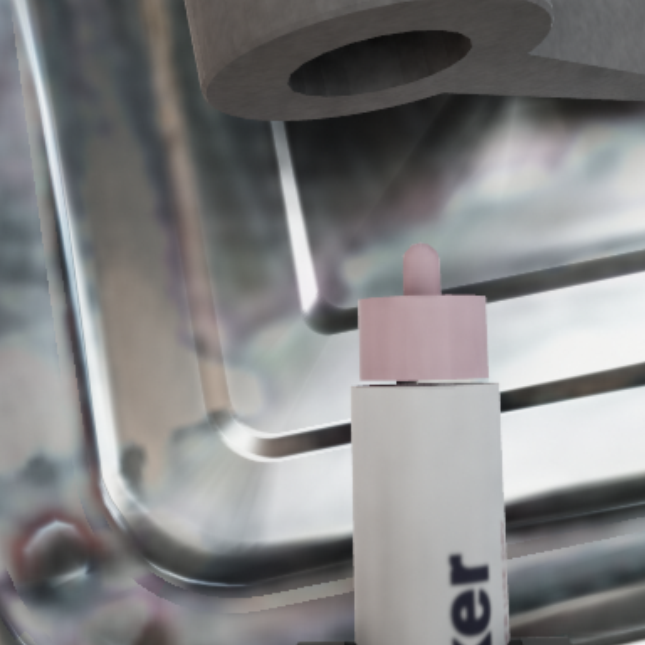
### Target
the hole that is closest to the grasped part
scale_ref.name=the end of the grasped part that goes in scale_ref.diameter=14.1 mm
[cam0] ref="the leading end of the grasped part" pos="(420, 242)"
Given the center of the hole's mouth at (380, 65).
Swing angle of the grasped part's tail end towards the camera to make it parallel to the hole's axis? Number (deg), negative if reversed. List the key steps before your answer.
If it were straight, the grasped part would be seen about 83° from end-on
It's seen about 84° from end-on
Its tail end leans 84 - 83 = 1° away from the camera, so its leading end points towards the camera
So: 1
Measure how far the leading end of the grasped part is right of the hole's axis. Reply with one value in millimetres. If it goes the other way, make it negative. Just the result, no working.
0.0
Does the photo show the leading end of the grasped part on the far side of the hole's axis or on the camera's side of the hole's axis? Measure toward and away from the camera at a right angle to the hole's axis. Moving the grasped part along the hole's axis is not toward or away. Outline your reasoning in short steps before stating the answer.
Leading end at (420, 242), hole at (380, 65)
Gap along the axis ≈ 17.7 mm
Pushed straight in, it lands at (386, 93)
Its miss has a component of 29.1 px away from the camera
Scale that way ≈ 2.43 px/mm
Offset = 29.1 / 2.43 = 12.0 mm
So: far side
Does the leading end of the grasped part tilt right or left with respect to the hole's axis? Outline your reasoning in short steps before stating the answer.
Leading end at (420, 242)
30 mm back along its center line: (428, 520)
If it were straight, that would be at (481, 515)
The difference has a component of 52.9 px left
At about 9.31 px/mm, that's 52.9 / 9.31 = 5.7 mm
Its tail end leans asin(5.7 / 30) = 11° that way, so its leading end points right
So: right
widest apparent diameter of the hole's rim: 187 px
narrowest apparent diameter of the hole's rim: 53 px
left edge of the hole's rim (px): (288, 86)
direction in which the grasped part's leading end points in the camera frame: [-0.02, -0.98, 0.18]
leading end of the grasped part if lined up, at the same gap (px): (416, 228)
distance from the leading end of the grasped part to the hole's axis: 12.0 mm
